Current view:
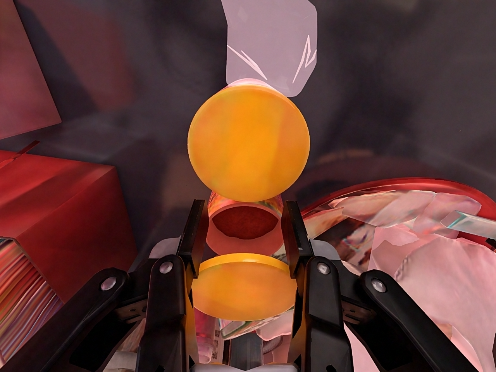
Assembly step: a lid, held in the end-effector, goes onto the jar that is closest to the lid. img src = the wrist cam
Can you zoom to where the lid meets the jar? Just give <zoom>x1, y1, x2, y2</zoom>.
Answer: <zoom>150, 170, 320, 340</zoom>
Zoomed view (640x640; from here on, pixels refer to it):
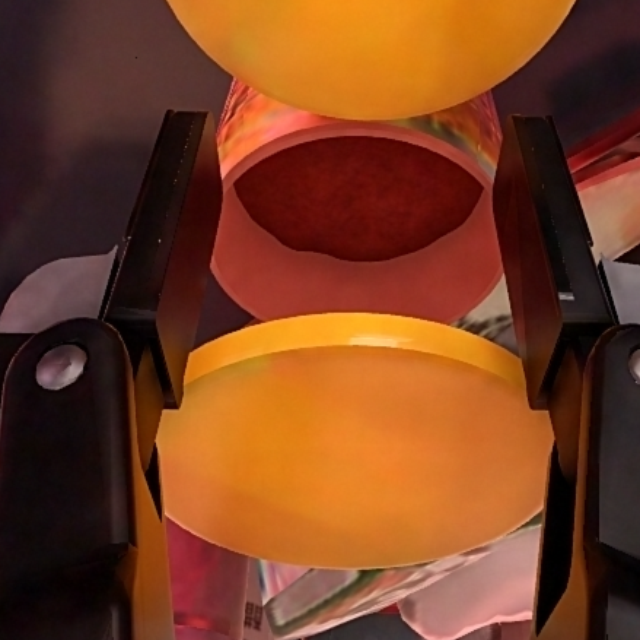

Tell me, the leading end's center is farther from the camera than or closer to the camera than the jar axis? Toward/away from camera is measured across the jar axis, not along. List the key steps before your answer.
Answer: Leading end at (351, 446), jar at (357, 250)
Gap along the axis ≈ 35.9 mm
Pushed straight on, it lands at (356, 266)
Its miss has a component of 16.5 px farther from the camera
Scale that way ≈ 3.4 px/mm
Offset = 16.5 / 3.4 = 4.9 mm
=> farther

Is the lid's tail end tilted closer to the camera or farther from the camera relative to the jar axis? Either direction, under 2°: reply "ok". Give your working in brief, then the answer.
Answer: If it were straight, the lid would be seen about 62° from end-on
It's seen about 62° from end-on
Its tail end leans 62 - 62 = 0°
=> ok

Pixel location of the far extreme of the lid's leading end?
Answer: (349, 542)

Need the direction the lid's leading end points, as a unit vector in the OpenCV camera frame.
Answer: [-0.01, -0.54, 0.84]
